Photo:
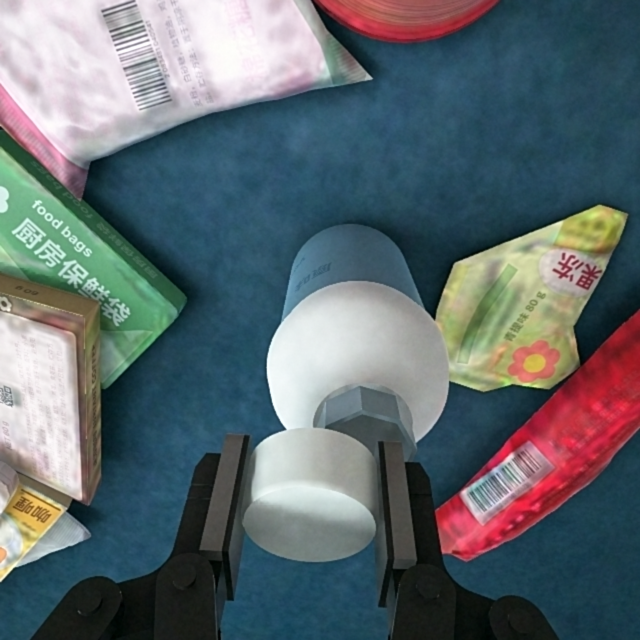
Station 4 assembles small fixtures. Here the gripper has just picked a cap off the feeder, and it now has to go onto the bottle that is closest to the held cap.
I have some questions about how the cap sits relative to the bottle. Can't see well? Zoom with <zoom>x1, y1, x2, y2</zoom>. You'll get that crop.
<zoom>110, 240, 470, 600</zoom>
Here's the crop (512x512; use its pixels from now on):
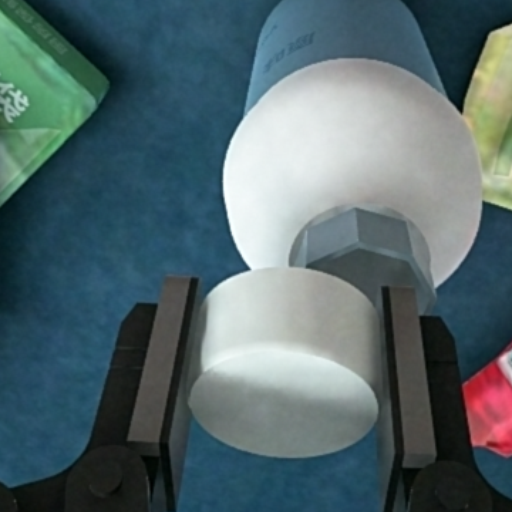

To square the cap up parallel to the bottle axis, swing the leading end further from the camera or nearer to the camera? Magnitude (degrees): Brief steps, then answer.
If it were straight, the cap would be seen about 38° from end-on
It's seen about 53° from end-on
Its tail end leans 53 - 38 = 15° further from the camera, so its leading end points nearer to the camera
=> further, 15°

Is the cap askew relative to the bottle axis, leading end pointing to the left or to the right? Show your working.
Leading end at (288, 327)
10 mm back along its center line: (285, 371)
If it were straight, that would be at (287, 362)
The difference has a component of 2.1 px to the left
At about 5.34 px/mm, that's 2.1 / 5.34 = 0.4 mm
Its tail end leans asin(0.4 / 10) = 2° that way, so its leading end points to the right
=> right

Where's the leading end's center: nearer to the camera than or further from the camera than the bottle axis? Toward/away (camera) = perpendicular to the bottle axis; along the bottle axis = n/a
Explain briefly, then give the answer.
Leading end at (288, 327), bottle at (363, 304)
Gap along the axis ≈ 9.0 mm
Pushed straight on, it lands at (290, 300)
Its miss has a component of 5.4 px nearer to the camera
Scale that way ≈ 3.97 px/mm
Offset = 5.4 / 3.97 = 1.4 mm
=> nearer
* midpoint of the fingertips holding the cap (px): (287, 333)
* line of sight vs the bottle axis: 37°
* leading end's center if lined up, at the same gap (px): (365, 332)
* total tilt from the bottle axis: 15°
